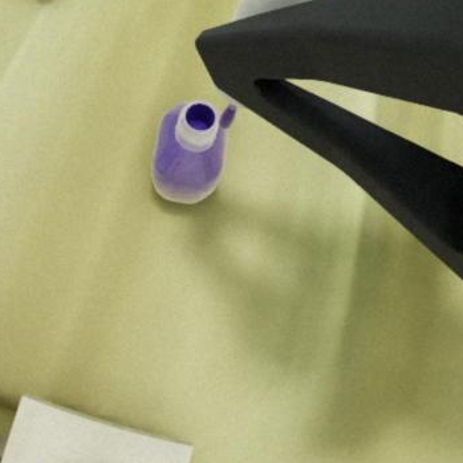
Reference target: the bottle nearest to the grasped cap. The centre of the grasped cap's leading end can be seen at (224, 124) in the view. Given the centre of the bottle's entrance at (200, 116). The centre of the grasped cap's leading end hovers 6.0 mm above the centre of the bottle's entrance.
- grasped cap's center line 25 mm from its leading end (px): (243, 83)
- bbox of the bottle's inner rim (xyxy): [185, 103, 214, 130]
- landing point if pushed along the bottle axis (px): (221, 132)
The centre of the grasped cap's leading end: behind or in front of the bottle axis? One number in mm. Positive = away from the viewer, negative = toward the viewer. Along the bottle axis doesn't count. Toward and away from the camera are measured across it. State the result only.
-2.7
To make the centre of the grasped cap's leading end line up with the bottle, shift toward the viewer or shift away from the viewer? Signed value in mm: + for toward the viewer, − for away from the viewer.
-2.7
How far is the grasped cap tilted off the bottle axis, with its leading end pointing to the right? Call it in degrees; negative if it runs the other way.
-1
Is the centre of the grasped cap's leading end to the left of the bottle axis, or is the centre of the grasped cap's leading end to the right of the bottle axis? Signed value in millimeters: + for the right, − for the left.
+7.6
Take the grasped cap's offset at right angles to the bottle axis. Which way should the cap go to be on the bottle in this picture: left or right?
left
